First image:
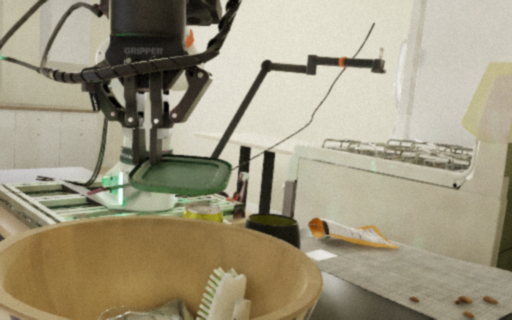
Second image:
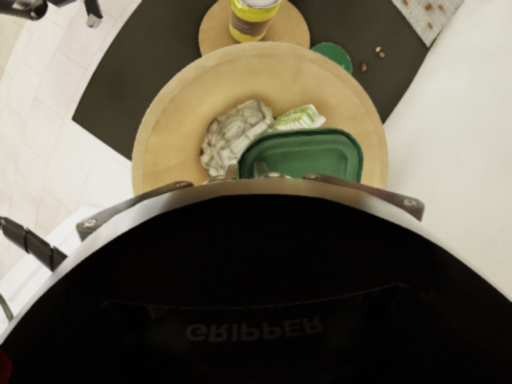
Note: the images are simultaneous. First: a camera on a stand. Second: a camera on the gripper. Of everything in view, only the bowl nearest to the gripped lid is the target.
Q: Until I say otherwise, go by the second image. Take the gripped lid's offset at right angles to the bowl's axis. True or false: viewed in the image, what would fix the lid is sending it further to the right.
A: False

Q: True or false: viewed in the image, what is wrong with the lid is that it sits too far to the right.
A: True

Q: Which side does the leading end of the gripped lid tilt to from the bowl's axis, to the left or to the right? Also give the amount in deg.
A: 0.0 degrees

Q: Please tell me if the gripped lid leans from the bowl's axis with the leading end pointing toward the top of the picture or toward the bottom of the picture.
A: Up

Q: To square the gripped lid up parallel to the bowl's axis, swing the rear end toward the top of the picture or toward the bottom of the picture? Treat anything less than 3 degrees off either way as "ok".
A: Up

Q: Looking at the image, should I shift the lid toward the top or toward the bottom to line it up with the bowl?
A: Shift it toward the bottom of the image.
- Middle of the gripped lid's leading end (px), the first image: x=182, y=176
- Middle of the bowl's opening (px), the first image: x=164, y=257
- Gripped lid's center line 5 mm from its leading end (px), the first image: x=182, y=171
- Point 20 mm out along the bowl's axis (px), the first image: x=165, y=237
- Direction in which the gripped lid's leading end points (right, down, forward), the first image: [-0.06, 0.95, 0.31]
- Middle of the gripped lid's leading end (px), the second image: x=301, y=189
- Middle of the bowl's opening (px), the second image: x=273, y=185
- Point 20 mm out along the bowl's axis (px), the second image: x=277, y=191
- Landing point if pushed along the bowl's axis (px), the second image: x=279, y=164
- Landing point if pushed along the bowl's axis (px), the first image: x=176, y=251
